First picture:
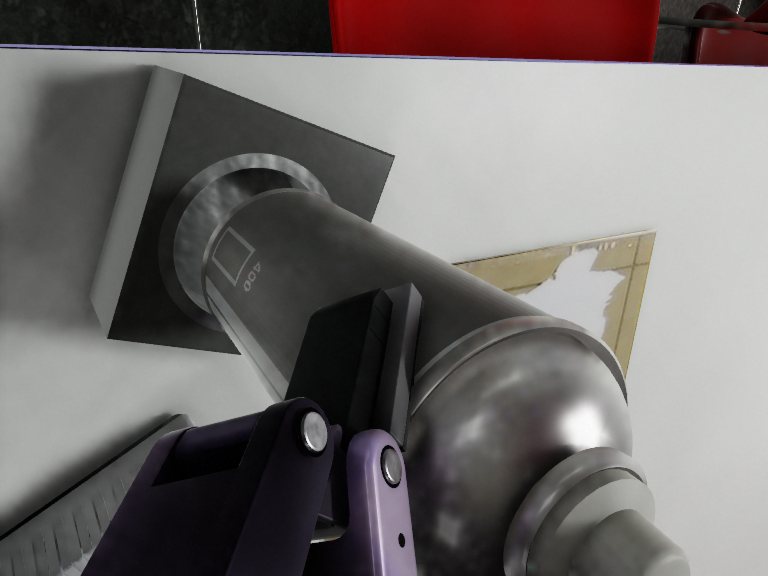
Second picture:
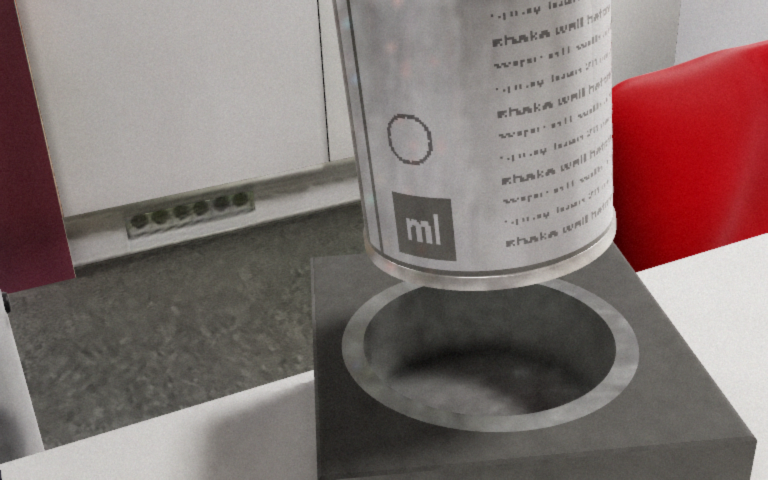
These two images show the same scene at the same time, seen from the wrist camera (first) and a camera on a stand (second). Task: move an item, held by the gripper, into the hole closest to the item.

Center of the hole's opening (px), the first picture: [255, 247]
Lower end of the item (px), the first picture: [285, 270]
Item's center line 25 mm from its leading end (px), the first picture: [308, 290]
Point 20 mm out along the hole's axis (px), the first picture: [272, 262]
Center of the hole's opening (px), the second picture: [487, 338]
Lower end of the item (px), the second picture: [487, 229]
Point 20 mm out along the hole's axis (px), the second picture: [488, 275]
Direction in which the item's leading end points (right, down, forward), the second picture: [0.12, 0.89, 0.43]
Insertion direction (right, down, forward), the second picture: [0.04, 0.89, 0.45]
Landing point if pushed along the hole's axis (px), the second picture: [486, 336]
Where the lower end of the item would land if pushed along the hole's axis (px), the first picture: [255, 245]
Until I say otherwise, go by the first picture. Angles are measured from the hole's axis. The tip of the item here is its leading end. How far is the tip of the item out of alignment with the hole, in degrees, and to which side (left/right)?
4 degrees, right
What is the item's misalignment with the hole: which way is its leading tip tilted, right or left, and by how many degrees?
Right, 4 degrees
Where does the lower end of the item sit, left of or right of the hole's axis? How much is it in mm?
0.2 mm right
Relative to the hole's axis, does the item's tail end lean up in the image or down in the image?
Up
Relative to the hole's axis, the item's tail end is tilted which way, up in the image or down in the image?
Up
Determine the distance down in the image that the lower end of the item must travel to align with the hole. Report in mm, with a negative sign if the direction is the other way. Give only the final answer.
0.8
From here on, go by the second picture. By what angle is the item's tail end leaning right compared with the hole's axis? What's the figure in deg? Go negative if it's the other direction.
-5
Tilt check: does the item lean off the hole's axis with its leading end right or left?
Right
